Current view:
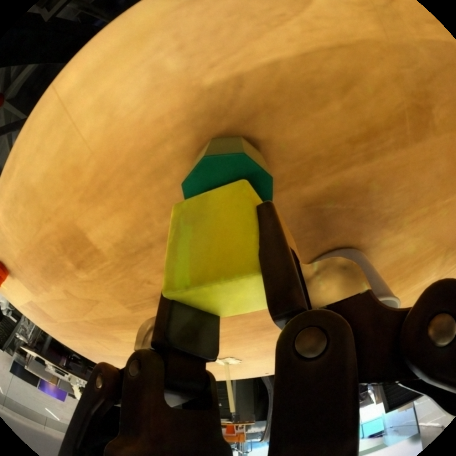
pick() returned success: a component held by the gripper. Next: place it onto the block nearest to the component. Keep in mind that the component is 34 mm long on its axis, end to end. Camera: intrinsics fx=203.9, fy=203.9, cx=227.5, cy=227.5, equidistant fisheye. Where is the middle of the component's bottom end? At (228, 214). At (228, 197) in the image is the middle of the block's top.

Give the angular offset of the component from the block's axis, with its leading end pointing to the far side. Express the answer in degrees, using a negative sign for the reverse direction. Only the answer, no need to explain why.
-13

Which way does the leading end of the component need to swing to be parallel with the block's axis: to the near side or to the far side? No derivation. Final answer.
Far side

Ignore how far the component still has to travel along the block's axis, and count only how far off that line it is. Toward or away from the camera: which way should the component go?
Toward the camera

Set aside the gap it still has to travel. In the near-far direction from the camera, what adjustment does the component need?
Move it nearer the camera.

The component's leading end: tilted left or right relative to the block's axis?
Left

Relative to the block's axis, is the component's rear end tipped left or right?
Right
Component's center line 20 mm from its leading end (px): (233, 259)
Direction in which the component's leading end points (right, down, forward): [-0.08, -0.76, 0.64]
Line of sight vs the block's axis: 28 degrees

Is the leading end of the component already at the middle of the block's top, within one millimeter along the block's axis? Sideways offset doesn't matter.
No
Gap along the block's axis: 0.95 cm
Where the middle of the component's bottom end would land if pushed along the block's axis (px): (228, 202)
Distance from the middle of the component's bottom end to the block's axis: 0.21 cm
